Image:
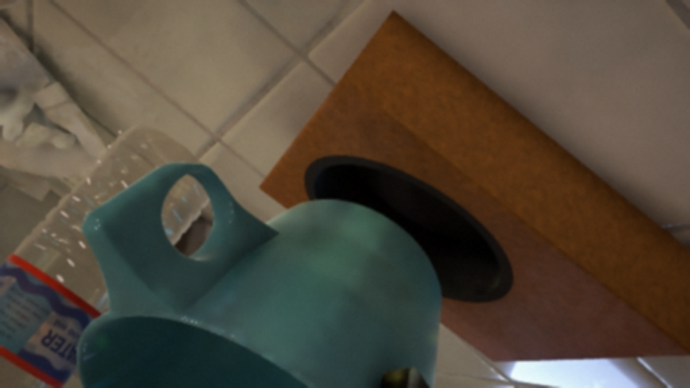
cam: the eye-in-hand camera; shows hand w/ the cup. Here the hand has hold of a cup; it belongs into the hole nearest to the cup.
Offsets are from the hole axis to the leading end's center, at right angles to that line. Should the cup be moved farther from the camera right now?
Yes
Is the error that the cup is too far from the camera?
No
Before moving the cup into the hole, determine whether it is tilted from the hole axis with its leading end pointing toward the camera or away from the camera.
Away
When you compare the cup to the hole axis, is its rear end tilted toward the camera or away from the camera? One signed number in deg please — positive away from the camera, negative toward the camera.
-23
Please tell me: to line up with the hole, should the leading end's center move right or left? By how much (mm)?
Right, 7.0 mm
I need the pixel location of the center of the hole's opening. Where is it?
(402, 234)
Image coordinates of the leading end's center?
(353, 273)
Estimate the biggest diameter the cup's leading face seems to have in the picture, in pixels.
184 px
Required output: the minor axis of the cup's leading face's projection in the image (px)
123 px
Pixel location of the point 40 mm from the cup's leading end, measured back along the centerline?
(296, 362)
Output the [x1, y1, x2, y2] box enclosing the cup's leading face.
[274, 196, 442, 341]
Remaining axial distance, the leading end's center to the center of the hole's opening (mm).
22.9 mm
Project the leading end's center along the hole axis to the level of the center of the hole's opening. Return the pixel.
(387, 220)
